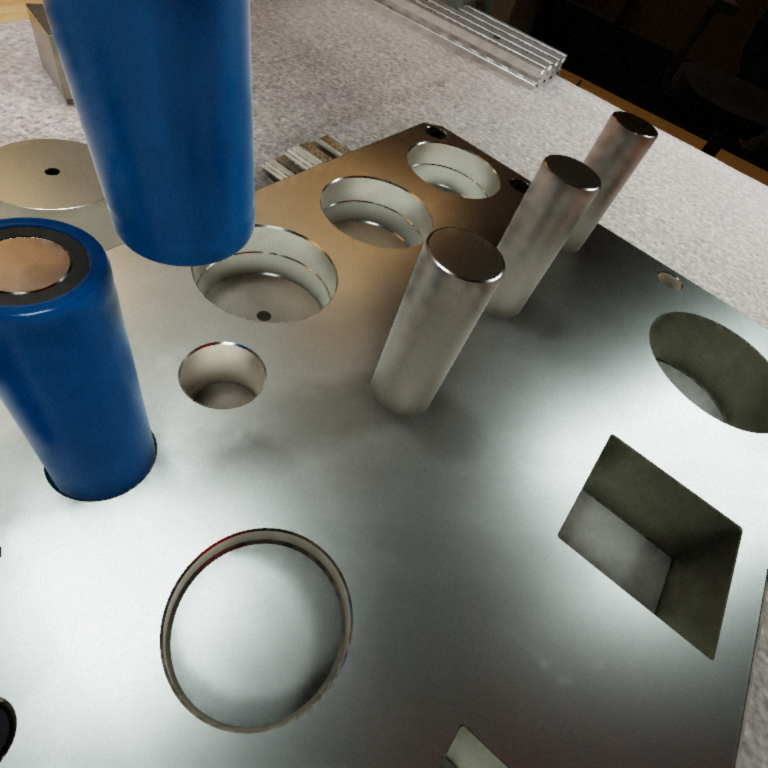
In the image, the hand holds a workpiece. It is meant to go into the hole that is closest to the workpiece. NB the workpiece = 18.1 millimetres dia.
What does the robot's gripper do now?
Tilt the workpiece's rear end 3° right and 3° to the far side, pivoting on its lower end. Move the workpiece 4.6 mm right and 10.7 mm to the far side. Then guide it straight in.

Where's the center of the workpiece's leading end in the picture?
x=187, y=222

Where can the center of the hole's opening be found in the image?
x=223, y=374

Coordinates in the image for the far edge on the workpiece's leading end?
x=186, y=180

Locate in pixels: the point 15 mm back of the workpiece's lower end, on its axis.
x=169, y=114

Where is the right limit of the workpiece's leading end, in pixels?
x=255, y=222

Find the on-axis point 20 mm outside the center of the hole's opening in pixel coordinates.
x=222, y=313

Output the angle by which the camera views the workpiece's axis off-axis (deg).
50

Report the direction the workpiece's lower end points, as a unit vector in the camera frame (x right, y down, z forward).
[-0.19, 0.54, 0.82]

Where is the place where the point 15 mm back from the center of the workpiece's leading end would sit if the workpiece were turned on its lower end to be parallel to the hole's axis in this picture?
x=178, y=111

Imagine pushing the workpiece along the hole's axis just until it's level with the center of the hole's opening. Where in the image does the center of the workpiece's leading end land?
x=203, y=414
